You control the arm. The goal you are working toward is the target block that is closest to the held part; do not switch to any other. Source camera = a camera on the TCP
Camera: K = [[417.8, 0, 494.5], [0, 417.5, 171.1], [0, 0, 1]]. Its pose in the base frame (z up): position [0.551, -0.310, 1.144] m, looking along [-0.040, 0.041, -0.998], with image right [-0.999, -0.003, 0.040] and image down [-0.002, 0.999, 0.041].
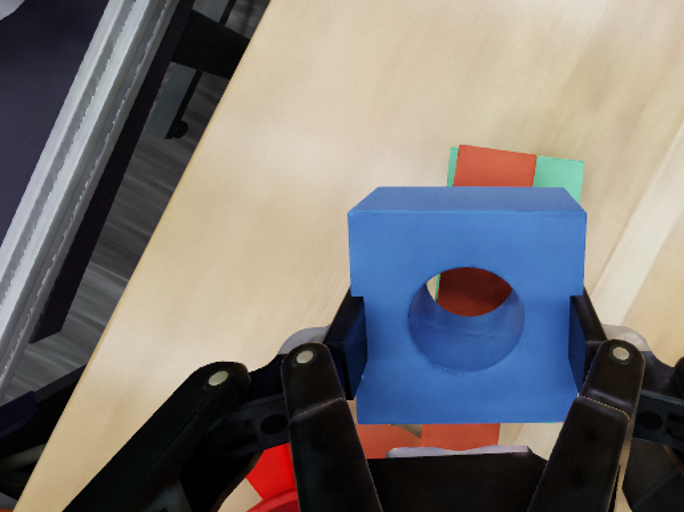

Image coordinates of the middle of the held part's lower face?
(471, 274)
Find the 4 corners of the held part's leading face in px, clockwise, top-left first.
(376, 185), (565, 186), (557, 356), (383, 358)
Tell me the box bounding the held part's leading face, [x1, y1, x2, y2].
[376, 185, 565, 358]
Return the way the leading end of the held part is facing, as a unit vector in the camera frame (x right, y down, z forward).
[-0.03, -0.17, 0.98]
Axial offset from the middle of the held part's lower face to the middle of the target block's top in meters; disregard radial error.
0.020 m
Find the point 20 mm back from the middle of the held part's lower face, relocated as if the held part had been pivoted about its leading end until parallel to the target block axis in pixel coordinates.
(470, 290)
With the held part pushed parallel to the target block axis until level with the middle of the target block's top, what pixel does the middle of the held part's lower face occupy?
(472, 262)
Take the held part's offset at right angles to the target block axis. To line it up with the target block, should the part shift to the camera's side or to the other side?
the other side
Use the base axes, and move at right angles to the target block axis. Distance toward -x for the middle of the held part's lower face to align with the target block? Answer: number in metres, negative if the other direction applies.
0.002
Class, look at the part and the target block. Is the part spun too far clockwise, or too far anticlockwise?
anticlockwise
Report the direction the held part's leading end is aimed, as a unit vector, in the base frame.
[-0.01, -0.13, -0.99]
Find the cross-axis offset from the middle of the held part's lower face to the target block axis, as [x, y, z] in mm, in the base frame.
[-1.9, 21.7, 0.0]
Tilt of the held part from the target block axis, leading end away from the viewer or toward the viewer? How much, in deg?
8° toward
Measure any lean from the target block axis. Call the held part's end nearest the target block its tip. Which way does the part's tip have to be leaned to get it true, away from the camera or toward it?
Away
